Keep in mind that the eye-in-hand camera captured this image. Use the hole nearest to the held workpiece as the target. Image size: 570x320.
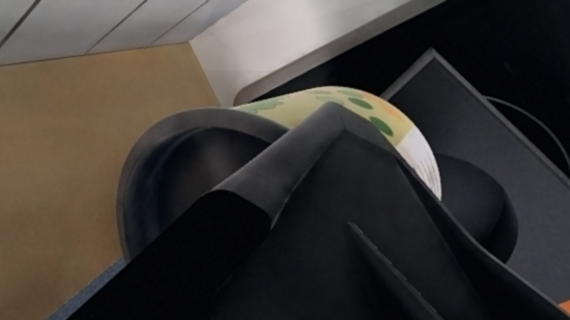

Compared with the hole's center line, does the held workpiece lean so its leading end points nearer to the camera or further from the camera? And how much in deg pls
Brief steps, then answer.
Leading end at (329, 188)
10 mm back along its center line: (317, 199)
If it were straight, that would be at (322, 202)
The difference has a component of 2.1 px nearer to the camera
At about 2.93 px/mm, that's 2.1 / 2.93 = 0.7 mm
Its back end leans asin(0.7 / 10) = 4° that way, so its leading end points further from the camera
Answer: 4 degrees further

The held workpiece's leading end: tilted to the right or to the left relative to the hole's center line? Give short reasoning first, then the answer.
Leading end at (329, 188)
10 mm back along its center line: (317, 199)
If it were straight, that would be at (322, 202)
The difference has a component of 5.1 px to the left
At about 3.38 px/mm, that's 5.1 / 3.38 = 1.5 mm
Its back end leans asin(1.5 / 10) = 9° that way, so its leading end points to the right
Answer: right

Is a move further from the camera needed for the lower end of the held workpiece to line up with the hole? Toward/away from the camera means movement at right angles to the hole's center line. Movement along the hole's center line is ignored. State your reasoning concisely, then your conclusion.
Leading end at (329, 188), hole at (415, 230)
Gap along the axis ≈ 32.7 mm
Pushed straight in, it lands at (347, 153)
Its miss has a component of 62.2 px nearer to the camera
Scale that way ≈ 2.23 px/mm
Offset = 62.2 / 2.23 = 27.9 mm
Answer: yes
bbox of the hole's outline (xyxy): [333, 152, 517, 295]
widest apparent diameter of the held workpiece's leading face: 203 px
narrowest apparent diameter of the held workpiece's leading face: 179 px
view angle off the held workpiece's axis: 29 degrees
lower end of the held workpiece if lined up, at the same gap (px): (415, 282)
